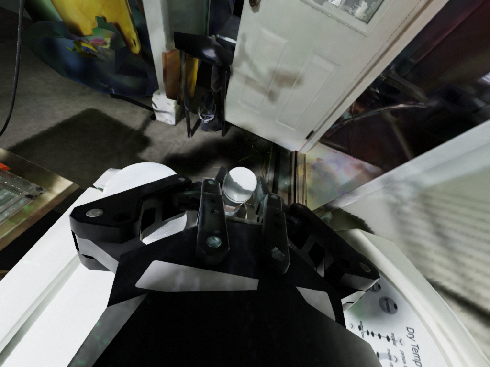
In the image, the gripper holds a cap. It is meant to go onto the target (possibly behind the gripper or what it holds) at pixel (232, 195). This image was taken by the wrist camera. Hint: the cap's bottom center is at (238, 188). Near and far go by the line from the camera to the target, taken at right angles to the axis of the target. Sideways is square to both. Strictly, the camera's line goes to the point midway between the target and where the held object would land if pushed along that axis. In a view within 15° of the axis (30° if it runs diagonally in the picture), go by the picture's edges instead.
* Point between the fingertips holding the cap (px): (240, 180)
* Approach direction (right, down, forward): [-0.27, 0.48, 0.83]
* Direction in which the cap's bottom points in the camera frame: [-0.23, 0.42, 0.88]
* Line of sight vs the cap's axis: 26 degrees
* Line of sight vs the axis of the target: 27 degrees
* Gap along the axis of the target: 6.5 mm
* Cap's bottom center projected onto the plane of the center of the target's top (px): (236, 191)
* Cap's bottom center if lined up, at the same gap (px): (234, 193)
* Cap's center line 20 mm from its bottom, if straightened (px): (243, 179)
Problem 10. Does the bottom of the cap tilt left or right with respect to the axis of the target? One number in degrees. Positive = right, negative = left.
1
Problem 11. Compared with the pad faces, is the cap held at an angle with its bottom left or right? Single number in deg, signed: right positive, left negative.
-1
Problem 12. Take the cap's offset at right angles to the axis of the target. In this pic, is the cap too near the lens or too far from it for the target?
Too far
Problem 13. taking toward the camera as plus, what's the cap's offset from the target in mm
-6.6 mm
